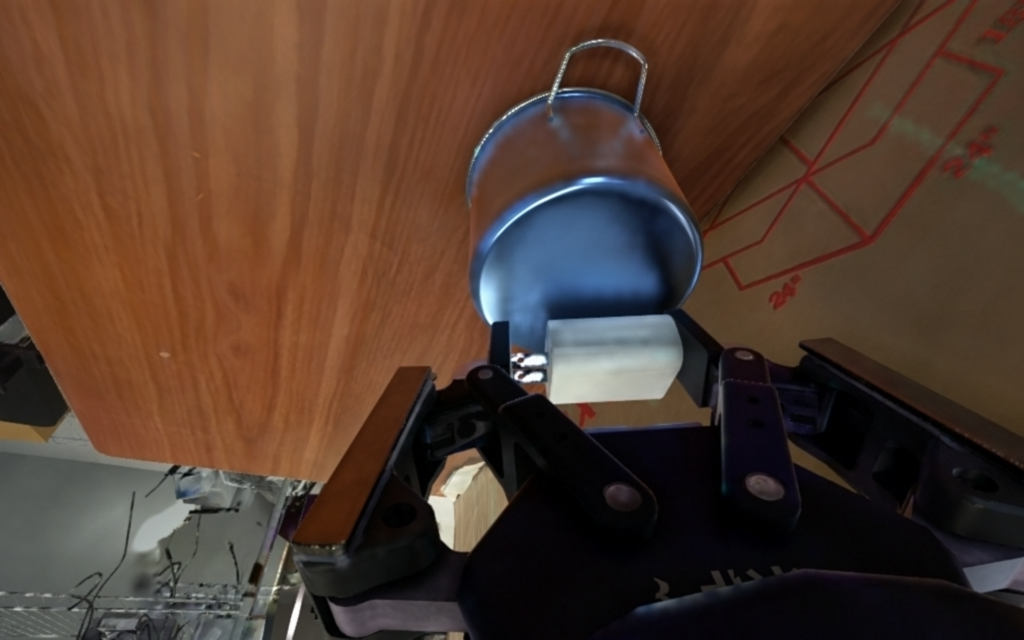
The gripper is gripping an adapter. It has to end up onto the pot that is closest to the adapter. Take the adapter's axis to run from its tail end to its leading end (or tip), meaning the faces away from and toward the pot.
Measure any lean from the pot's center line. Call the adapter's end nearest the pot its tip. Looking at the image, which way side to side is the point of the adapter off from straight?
Right
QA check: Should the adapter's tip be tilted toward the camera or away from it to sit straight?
The tip should be tilted 6° away from the camera.
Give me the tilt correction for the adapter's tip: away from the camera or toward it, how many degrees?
Away from the camera, 6°
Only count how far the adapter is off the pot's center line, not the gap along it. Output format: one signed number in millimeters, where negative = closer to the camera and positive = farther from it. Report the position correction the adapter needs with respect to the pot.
-27
